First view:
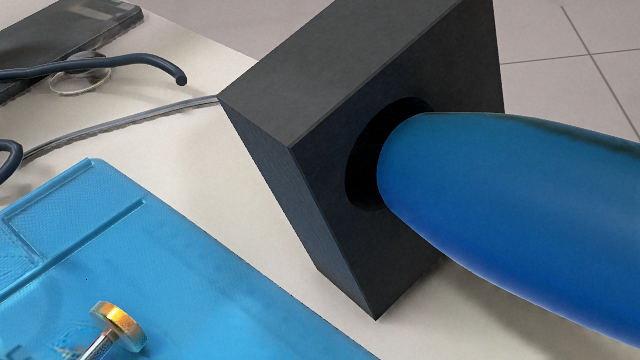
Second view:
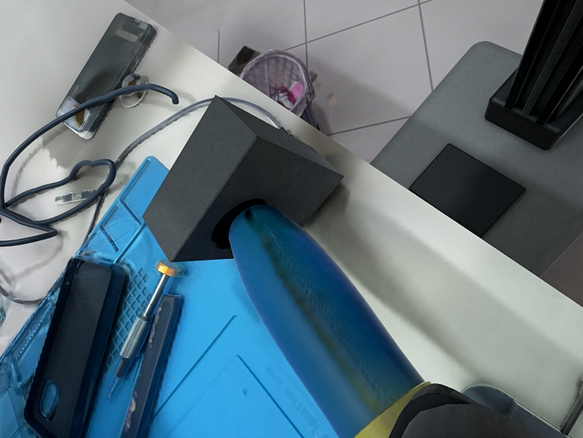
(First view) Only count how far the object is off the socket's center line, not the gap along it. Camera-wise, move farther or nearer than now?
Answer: Nearer

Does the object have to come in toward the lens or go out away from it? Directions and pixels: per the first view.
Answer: in

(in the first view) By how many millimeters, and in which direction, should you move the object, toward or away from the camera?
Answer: 4.8 mm toward the camera

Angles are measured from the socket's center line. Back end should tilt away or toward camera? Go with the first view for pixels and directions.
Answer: away

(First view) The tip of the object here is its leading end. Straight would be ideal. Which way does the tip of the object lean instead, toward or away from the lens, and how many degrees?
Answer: Away from the lens, 11°

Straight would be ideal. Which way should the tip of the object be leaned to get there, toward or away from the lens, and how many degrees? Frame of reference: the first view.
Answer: Toward the lens, 11°

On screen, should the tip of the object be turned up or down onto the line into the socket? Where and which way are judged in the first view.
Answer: up

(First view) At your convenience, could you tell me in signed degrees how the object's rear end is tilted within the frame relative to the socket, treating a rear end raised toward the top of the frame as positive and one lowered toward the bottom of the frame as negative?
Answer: +8°

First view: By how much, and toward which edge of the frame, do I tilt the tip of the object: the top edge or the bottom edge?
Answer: 8° toward the top edge
